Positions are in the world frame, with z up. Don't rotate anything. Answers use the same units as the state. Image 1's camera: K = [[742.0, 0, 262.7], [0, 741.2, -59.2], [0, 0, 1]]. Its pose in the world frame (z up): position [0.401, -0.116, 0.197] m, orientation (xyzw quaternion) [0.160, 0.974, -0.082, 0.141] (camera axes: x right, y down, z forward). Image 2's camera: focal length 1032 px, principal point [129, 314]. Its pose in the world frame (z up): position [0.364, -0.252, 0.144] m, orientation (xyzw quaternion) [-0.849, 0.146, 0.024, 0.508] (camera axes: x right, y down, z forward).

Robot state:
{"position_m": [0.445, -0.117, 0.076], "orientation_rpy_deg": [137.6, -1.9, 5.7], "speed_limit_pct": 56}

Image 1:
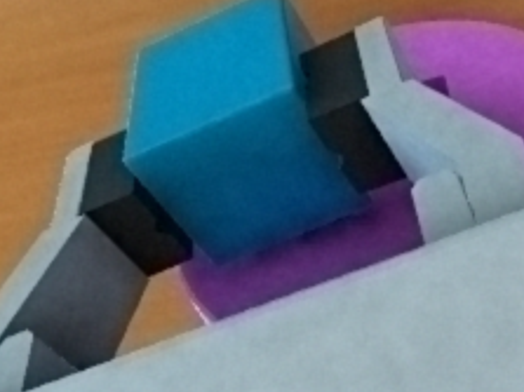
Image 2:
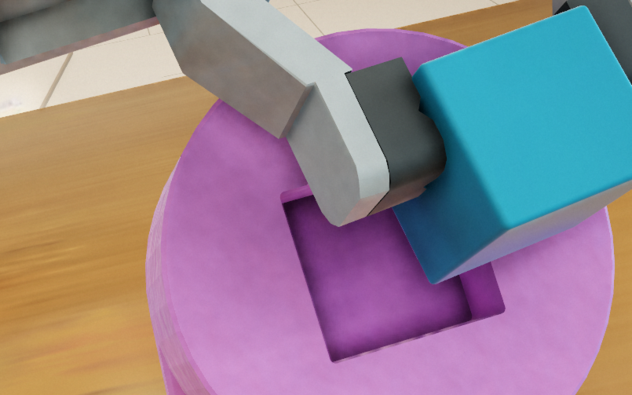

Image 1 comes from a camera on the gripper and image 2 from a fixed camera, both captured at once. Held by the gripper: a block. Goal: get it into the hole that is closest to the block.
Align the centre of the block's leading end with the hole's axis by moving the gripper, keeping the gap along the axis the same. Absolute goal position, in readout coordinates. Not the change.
[0.431, -0.121, 0.070]
